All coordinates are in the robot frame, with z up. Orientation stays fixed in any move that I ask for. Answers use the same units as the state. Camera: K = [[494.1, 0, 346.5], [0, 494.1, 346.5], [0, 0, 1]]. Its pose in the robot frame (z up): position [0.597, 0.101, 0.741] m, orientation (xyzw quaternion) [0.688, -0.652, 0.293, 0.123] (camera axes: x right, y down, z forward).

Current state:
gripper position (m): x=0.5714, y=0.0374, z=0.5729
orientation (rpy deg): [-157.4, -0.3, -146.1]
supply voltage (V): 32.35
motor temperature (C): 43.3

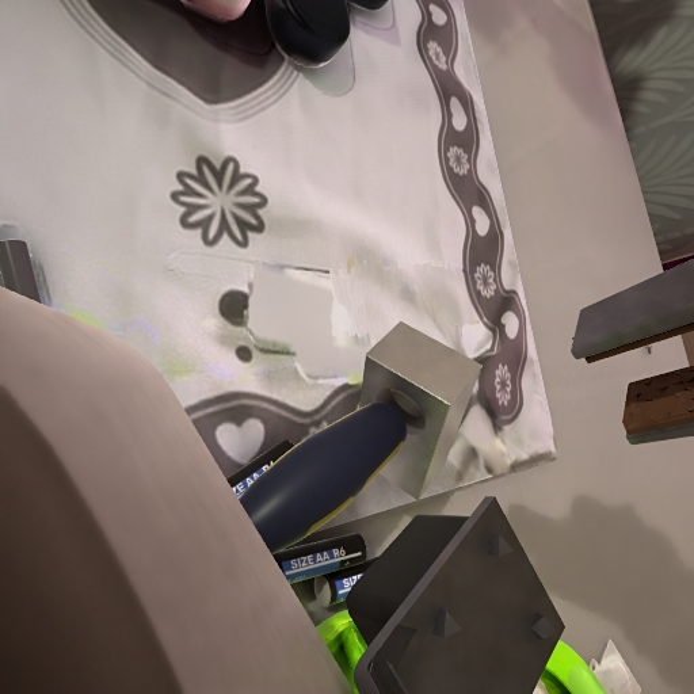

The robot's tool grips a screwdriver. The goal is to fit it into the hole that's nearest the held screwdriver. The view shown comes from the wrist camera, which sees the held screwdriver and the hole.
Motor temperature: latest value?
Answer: 43.3 C

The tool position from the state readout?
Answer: x=0.5714, y=0.0374, z=0.5729
